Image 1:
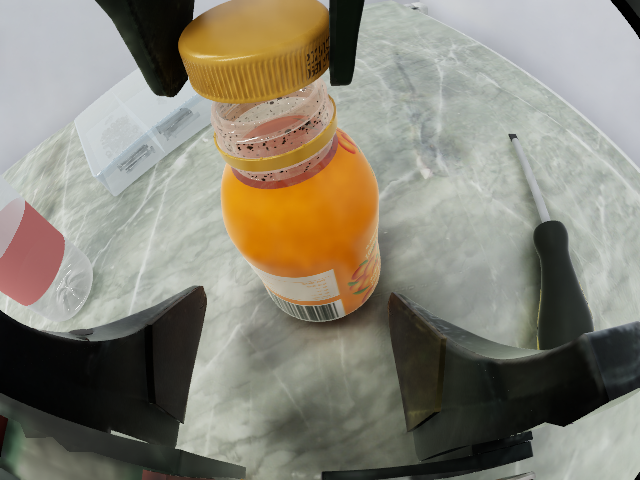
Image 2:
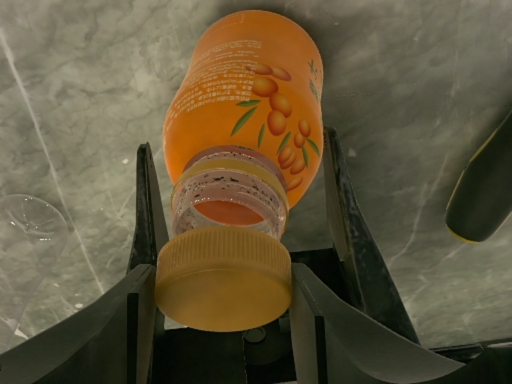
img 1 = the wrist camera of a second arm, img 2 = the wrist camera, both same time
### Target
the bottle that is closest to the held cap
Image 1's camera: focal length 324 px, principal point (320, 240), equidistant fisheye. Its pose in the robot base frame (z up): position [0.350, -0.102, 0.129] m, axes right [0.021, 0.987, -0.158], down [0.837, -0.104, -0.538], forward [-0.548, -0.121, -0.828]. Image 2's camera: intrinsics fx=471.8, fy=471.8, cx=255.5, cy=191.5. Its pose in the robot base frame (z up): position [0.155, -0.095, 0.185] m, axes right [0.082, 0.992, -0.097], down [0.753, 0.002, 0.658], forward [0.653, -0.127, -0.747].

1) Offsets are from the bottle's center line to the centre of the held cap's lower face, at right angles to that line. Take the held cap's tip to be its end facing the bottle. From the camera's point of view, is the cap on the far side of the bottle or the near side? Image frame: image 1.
The near side
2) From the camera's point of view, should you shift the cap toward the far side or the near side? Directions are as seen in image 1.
The far side
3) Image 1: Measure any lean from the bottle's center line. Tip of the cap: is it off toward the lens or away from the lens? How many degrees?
Away from the lens, 9°
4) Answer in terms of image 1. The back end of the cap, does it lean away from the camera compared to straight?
No
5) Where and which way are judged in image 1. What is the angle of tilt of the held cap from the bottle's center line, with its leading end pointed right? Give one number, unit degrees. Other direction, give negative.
-4
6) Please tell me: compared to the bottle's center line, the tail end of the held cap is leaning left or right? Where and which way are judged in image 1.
Right
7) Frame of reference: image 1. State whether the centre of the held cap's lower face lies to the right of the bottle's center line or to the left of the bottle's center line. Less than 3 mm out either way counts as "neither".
neither
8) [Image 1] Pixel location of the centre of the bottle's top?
(264, 90)
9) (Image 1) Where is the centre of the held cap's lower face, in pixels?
(259, 57)
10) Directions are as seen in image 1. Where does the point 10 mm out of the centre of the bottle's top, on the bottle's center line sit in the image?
(255, 61)
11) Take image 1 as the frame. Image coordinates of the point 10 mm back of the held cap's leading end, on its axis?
(253, 27)
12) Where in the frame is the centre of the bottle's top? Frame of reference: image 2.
(224, 236)
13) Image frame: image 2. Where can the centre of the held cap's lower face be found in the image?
(224, 265)
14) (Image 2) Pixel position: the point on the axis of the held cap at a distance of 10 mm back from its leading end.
(224, 294)
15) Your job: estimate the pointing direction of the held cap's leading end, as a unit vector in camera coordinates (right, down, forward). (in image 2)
[-0.03, -0.75, 0.66]
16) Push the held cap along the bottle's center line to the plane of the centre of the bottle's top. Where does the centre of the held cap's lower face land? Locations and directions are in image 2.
(229, 238)
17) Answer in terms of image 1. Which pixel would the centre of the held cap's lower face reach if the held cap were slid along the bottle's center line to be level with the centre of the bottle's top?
(269, 90)
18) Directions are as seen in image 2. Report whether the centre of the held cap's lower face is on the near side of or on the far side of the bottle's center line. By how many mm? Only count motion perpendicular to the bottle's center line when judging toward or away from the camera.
0.2 mm to the far side
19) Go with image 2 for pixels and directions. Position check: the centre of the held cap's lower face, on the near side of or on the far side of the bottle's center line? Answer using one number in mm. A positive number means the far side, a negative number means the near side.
+0.2
